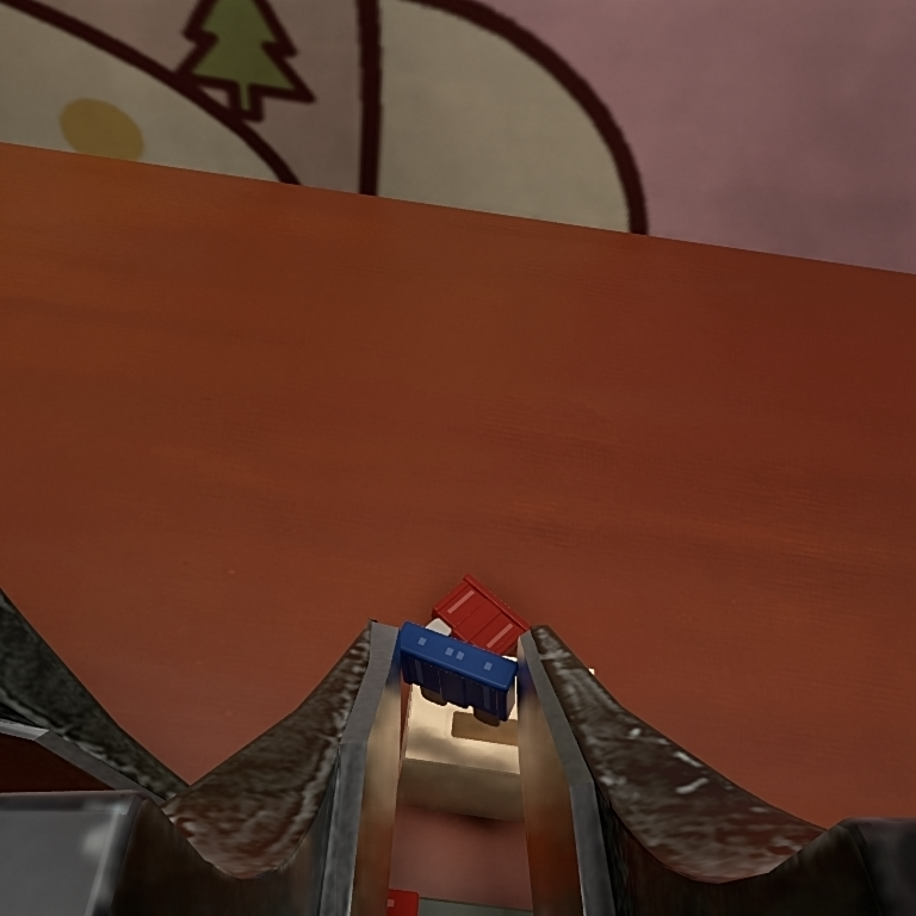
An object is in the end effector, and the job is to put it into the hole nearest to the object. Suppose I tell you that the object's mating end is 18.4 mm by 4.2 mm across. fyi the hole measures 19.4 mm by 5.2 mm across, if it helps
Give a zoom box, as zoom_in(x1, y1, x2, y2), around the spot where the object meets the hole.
zoom_in(280, 550, 630, 900)
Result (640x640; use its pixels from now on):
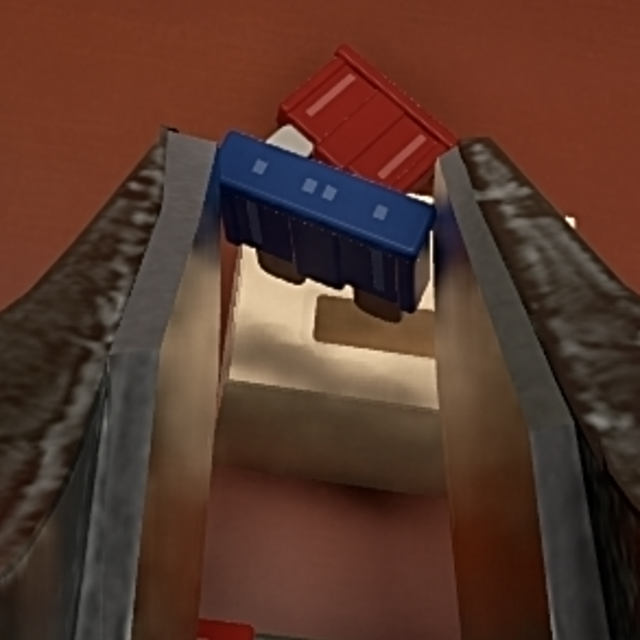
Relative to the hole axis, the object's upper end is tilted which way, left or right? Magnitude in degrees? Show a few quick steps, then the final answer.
Lower end at x=330, y=296
10 mm back along its center line: x=325, y=244
If it were straight, that would be at x=345, y=244
The difference has a component of 19.2 px left
At about 11.51 px/mm, that's 19.2 / 11.51 = 1.7 mm
Its upper end leans asin(1.7 / 10) = 10° that way, so its lower end points right
Answer: 10 deg left
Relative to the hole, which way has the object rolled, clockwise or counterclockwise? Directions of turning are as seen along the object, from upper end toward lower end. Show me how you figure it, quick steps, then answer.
Across its lower end, its midline runs from x=261, y=268 to x=402, y=324
Matched to the hole, that would run from x=254, y=291 to x=408, y=301
So it's rolled about 19° clockwise
Answer: clockwise
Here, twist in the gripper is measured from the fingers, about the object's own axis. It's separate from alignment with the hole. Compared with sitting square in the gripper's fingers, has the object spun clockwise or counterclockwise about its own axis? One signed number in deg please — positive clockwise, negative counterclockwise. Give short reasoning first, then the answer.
Across its lower end, its midline runs from x=261, y=268 to x=402, y=324
Square in the fingers, that would run from x=253, y=298 to x=408, y=293
So it's rolled about 25° clockwise
Answer: 25
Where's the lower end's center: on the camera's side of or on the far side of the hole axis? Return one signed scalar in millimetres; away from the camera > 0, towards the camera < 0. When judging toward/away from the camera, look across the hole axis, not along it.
-7.3
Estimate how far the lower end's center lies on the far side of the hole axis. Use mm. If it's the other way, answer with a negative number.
-7.3
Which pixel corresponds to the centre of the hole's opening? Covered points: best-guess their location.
x=410, y=331
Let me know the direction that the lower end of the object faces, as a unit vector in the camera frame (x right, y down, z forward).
[0.05, 0.65, 0.76]
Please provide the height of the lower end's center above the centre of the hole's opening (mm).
15.8
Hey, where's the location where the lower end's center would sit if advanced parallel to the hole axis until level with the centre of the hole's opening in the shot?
x=310, y=367
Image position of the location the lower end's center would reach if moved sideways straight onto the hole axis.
x=437, y=258
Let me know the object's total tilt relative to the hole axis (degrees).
10
